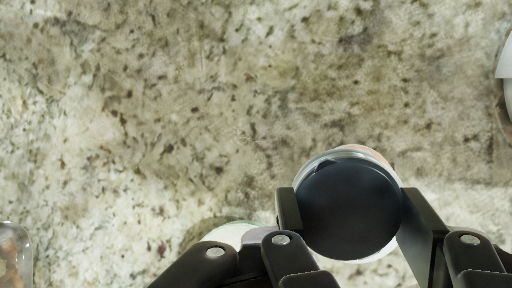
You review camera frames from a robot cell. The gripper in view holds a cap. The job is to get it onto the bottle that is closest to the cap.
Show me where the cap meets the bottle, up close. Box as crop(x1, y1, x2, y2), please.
crop(240, 0, 500, 260)
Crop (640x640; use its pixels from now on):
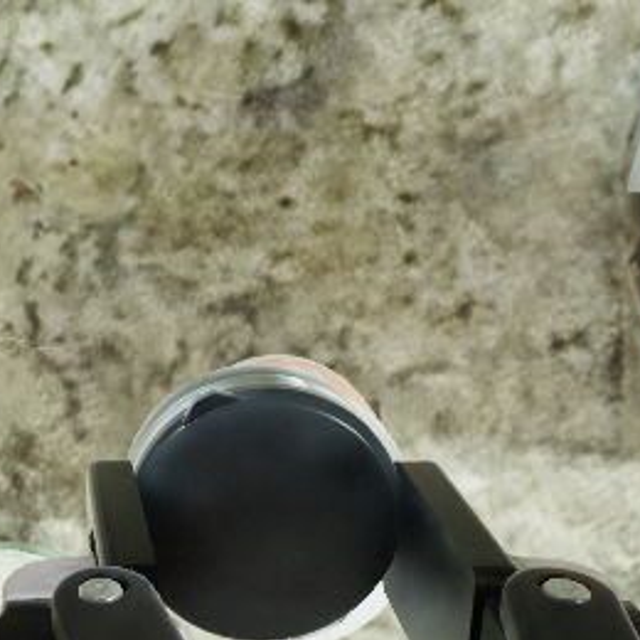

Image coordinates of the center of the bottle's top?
(278, 547)

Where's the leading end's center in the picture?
(251, 486)

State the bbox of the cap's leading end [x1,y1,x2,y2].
[122, 362, 380, 601]

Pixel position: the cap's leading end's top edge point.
(257, 362)

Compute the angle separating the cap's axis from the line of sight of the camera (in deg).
24°

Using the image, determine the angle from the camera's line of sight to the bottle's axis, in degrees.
14°

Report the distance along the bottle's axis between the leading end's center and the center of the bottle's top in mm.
Hard to tell from nearly end-on: probably 2 to 22 mm. A side view would settle it.

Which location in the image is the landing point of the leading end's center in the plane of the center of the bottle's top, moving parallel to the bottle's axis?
(252, 474)

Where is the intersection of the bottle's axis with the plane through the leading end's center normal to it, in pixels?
(278, 564)

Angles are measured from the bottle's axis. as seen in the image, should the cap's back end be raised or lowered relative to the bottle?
it should be raised.

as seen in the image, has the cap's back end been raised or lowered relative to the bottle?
it's been lowered.

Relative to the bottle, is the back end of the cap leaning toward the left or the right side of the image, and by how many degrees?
Toward the right side, 10 degrees

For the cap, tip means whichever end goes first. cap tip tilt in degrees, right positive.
-10

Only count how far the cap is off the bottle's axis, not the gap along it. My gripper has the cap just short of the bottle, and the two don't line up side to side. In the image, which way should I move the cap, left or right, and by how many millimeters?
Right, 4.4 mm

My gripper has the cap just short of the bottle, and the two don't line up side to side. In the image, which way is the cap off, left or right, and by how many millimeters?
Left, 4.4 mm

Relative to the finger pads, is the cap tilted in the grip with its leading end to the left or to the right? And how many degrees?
0°

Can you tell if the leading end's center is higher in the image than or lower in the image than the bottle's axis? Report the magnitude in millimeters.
higher, 12.2 mm

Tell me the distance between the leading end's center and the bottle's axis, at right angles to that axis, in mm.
12.9 mm
